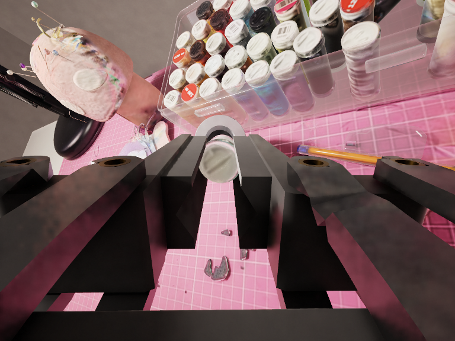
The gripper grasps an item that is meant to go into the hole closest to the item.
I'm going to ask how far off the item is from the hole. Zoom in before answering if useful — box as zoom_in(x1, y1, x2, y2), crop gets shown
zoom_in(180, 110, 280, 210)
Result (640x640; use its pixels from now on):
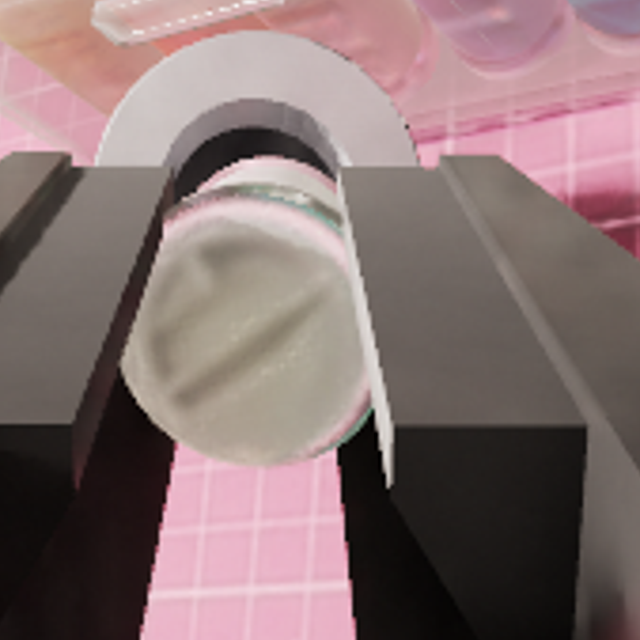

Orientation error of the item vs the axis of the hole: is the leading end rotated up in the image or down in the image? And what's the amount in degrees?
Up, 6.3°

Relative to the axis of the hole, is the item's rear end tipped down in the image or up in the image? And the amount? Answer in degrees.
Down, 6.3°

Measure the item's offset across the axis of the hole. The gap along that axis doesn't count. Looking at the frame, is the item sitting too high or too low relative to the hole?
Too low

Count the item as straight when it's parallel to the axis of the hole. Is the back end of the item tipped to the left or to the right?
left

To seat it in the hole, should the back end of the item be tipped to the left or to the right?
right

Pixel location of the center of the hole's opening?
x=258, y=199

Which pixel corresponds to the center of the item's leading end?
x=273, y=251

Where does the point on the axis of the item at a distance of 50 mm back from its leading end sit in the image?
x=249, y=301

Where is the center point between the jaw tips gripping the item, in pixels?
x=256, y=311

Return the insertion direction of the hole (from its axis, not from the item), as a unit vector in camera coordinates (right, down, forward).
[-0.04, -0.05, 1.00]

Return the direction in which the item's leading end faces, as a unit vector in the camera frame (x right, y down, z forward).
[0.01, -0.16, 0.99]

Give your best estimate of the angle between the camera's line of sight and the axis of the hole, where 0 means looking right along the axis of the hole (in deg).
4.3°

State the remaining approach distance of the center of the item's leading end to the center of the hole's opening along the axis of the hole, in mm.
Can't tell exactly from nearly end-on: about 0 to 8 mm. A look from the side would help.

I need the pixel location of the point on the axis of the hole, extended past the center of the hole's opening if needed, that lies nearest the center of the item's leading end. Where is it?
x=259, y=197

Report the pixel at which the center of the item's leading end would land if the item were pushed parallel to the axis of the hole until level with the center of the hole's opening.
x=272, y=252

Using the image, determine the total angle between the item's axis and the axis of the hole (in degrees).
7.0°
